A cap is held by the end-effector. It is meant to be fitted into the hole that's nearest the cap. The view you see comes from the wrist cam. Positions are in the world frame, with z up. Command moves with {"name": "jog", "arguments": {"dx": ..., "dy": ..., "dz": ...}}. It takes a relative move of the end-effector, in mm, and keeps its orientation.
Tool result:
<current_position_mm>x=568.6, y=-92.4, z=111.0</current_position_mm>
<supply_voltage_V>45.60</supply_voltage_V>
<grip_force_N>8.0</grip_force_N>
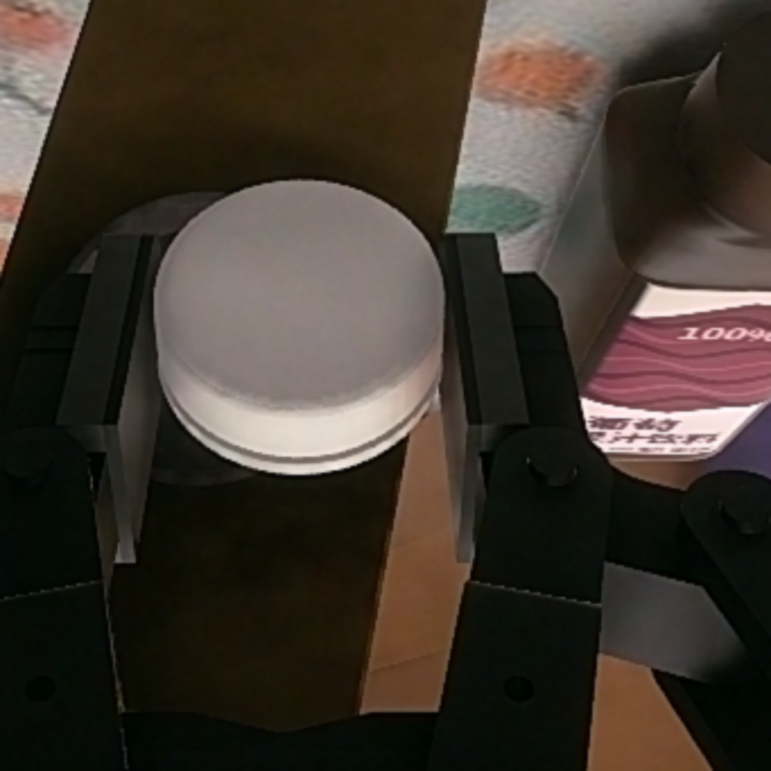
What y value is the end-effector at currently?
-92.4
